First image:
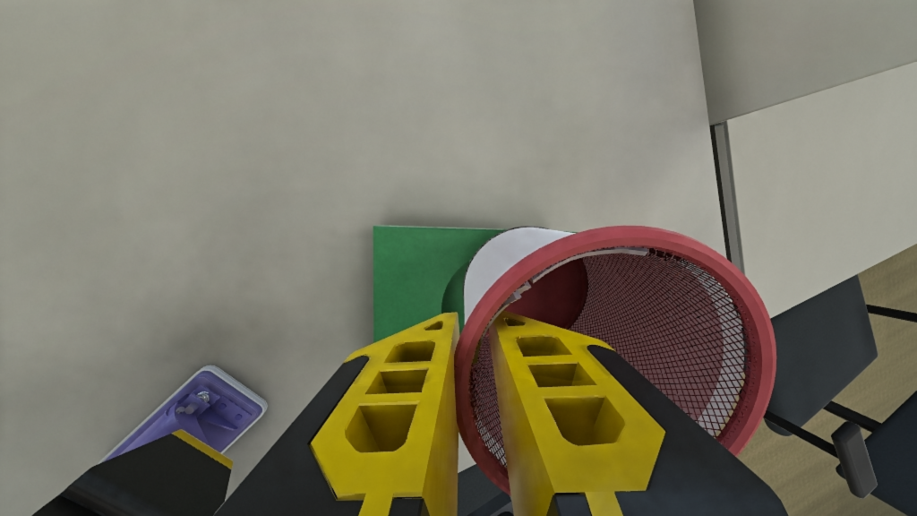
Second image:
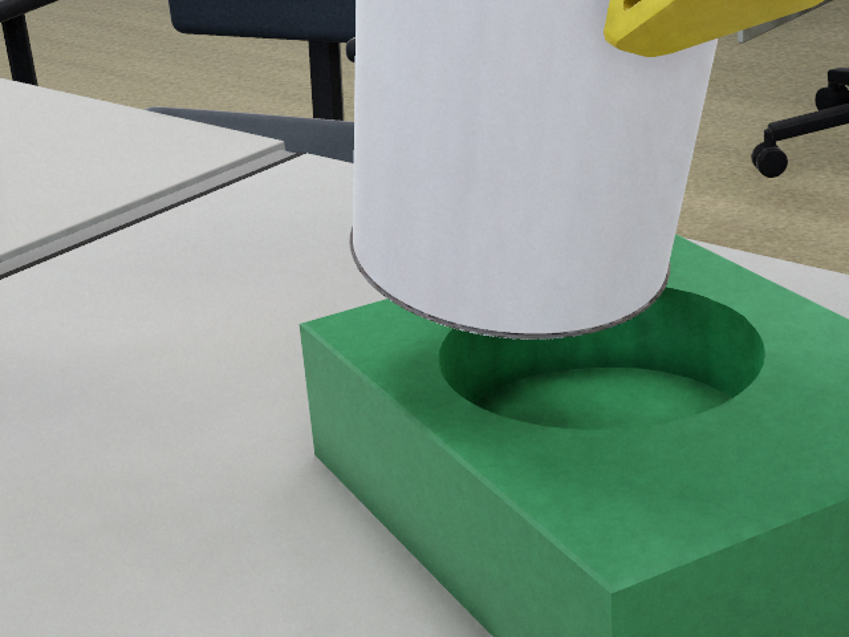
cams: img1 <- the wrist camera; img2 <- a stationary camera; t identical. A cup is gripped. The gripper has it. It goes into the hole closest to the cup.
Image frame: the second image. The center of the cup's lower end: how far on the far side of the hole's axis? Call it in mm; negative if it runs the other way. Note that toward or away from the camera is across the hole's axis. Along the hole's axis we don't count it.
-5.9
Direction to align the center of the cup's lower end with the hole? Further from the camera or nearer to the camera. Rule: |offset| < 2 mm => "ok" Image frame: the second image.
Further
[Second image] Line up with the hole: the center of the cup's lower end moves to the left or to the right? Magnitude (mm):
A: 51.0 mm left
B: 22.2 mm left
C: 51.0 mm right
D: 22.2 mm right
D
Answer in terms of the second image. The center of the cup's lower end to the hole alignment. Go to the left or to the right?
Right
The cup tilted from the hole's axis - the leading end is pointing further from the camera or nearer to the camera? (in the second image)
Further
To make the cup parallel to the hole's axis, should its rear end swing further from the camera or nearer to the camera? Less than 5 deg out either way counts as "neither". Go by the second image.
Further
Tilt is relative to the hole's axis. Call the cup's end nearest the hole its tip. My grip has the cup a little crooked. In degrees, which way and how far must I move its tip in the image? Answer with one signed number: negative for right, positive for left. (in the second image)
-8°
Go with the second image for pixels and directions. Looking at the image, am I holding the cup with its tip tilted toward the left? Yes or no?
Yes
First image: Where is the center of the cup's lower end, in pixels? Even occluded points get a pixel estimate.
(525, 288)
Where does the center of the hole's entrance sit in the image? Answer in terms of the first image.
(497, 307)
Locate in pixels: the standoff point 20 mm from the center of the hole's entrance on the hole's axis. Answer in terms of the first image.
(507, 316)
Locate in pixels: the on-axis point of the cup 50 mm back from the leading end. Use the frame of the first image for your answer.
(553, 320)
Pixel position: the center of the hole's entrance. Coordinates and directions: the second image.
(599, 348)
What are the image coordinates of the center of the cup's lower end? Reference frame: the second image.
(509, 253)
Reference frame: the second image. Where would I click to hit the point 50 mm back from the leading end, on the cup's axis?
(530, 69)
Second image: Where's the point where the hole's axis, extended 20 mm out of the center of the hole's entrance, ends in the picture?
(598, 278)
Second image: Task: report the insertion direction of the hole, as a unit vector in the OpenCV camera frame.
[0.07, 0.90, 0.43]
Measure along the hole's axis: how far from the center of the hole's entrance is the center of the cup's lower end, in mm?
30.5 mm
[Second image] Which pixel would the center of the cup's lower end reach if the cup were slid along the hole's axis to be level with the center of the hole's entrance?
(514, 362)
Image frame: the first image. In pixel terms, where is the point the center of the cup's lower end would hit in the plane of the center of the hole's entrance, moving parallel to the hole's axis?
(507, 278)
